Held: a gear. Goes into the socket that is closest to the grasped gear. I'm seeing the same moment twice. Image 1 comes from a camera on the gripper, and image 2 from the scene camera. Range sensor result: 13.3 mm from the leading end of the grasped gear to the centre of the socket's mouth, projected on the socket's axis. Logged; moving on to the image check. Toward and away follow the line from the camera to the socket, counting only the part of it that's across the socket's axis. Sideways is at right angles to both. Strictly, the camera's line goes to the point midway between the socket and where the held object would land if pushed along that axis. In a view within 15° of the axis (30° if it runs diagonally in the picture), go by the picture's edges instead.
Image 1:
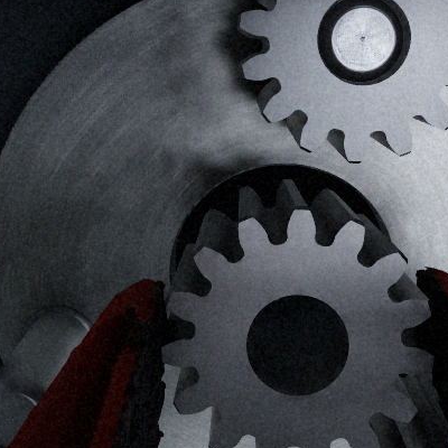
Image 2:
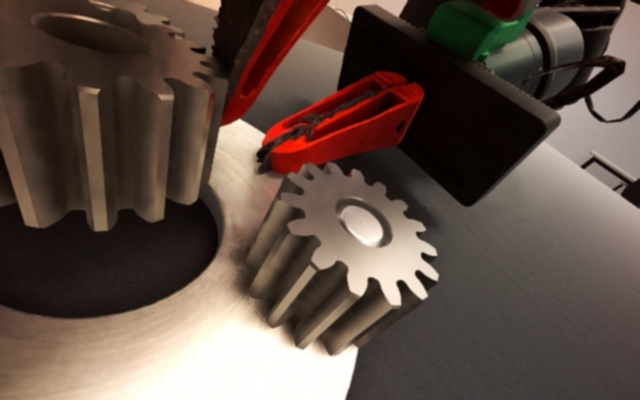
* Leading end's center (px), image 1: (284, 284)
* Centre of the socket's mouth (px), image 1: (282, 274)
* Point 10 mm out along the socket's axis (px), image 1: (286, 294)
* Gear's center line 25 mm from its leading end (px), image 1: (297, 343)
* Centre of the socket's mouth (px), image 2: (116, 213)
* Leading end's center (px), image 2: (106, 160)
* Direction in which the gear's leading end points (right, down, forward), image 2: [-0.37, 0.74, 0.56]
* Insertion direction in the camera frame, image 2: [-0.43, 0.68, 0.59]
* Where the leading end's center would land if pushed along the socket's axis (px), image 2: (107, 201)
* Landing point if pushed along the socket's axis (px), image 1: (278, 257)
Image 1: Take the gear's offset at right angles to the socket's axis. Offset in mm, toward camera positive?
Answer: 4 mm
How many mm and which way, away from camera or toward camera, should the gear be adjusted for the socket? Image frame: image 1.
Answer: 4 mm away from the camera.
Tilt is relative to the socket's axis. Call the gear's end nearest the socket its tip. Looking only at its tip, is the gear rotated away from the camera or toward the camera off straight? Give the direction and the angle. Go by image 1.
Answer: Away from the camera, 5°
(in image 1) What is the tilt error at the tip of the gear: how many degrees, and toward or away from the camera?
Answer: 5° away from the camera
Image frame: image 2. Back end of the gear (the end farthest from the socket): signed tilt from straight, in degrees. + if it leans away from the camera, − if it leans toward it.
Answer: 5°
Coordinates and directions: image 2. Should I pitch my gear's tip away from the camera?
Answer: Yes.
